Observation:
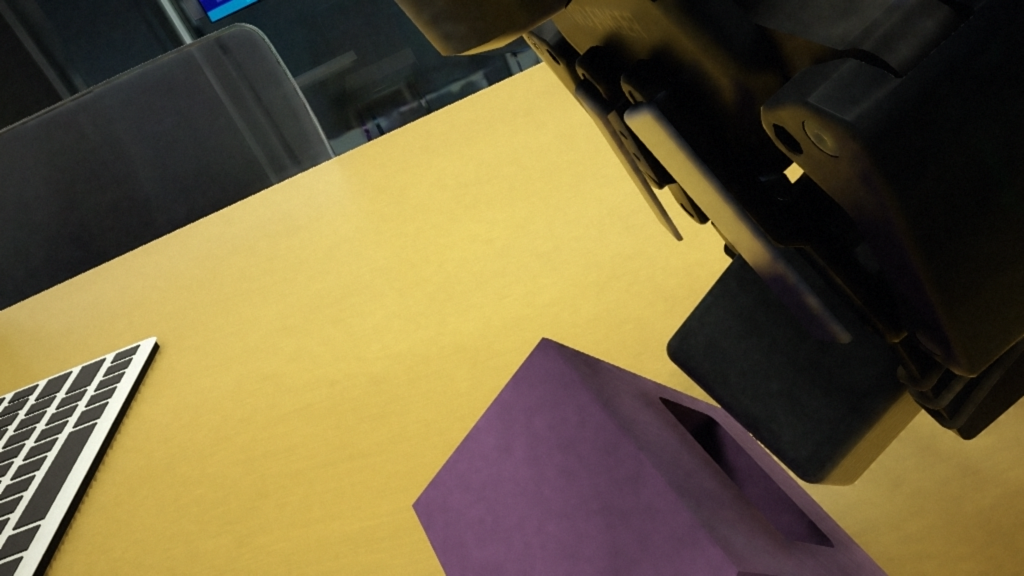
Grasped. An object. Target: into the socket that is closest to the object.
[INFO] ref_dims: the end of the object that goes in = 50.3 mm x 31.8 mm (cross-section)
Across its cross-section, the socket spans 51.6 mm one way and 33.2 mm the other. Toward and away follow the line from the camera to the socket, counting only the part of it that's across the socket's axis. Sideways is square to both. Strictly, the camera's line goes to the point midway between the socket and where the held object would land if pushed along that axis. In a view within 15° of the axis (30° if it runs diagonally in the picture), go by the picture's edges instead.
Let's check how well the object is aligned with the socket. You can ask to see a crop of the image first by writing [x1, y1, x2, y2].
[550, 200, 920, 570]
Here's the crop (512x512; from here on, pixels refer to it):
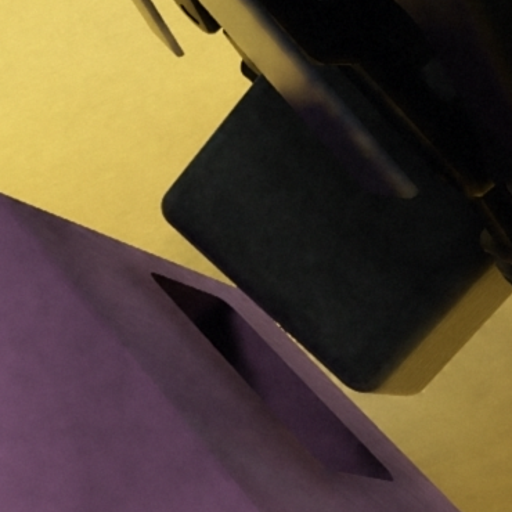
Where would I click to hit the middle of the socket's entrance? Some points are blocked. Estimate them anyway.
[267, 372]
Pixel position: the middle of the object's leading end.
[275, 305]
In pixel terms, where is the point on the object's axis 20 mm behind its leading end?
[347, 220]
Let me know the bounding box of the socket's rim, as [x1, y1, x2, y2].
[143, 267, 401, 483]
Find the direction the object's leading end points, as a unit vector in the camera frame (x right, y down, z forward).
[-0.57, 0.79, 0.23]
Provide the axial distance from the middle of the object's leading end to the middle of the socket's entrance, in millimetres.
13.3
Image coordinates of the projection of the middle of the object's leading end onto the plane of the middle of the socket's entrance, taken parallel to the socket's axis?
[228, 358]
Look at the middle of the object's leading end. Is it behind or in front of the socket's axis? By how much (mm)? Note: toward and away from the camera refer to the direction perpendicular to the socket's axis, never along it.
12.9 mm in front
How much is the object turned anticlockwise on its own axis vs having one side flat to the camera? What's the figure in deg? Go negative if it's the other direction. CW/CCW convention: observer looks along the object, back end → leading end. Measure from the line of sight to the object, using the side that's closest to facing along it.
-19
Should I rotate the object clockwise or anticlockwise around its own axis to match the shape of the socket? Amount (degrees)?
8 degrees clockwise
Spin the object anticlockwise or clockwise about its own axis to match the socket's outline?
clockwise
